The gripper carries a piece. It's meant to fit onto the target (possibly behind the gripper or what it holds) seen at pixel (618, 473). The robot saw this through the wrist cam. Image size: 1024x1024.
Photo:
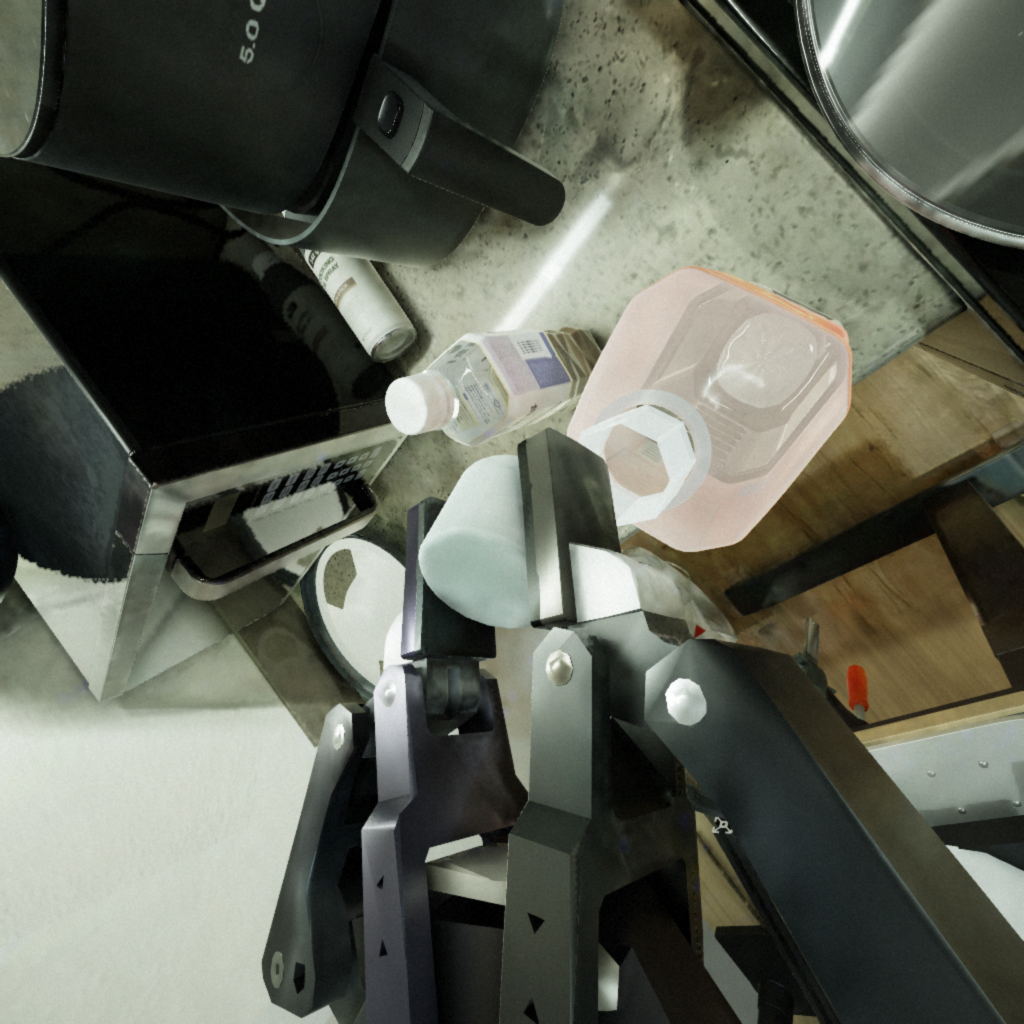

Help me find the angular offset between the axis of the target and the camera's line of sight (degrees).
25°
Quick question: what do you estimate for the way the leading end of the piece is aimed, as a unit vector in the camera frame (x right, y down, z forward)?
[0.30, -0.65, 0.70]
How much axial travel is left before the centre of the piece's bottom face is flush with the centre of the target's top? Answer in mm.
14.7 mm
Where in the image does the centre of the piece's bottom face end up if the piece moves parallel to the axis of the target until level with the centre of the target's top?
x=548, y=491
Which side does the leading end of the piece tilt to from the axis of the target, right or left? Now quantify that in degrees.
left, 12°
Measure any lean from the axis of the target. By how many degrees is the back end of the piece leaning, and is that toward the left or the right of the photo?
12°, toward the right.
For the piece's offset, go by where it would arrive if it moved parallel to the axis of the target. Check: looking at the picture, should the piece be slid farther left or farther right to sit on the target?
Farther right
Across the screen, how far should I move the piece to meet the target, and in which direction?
18.2 mm to the right
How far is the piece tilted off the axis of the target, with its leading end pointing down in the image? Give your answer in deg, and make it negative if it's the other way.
-19
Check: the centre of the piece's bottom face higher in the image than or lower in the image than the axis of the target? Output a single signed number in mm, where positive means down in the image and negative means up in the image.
8.0
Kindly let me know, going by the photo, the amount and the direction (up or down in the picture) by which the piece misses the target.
Down, 8.0 mm
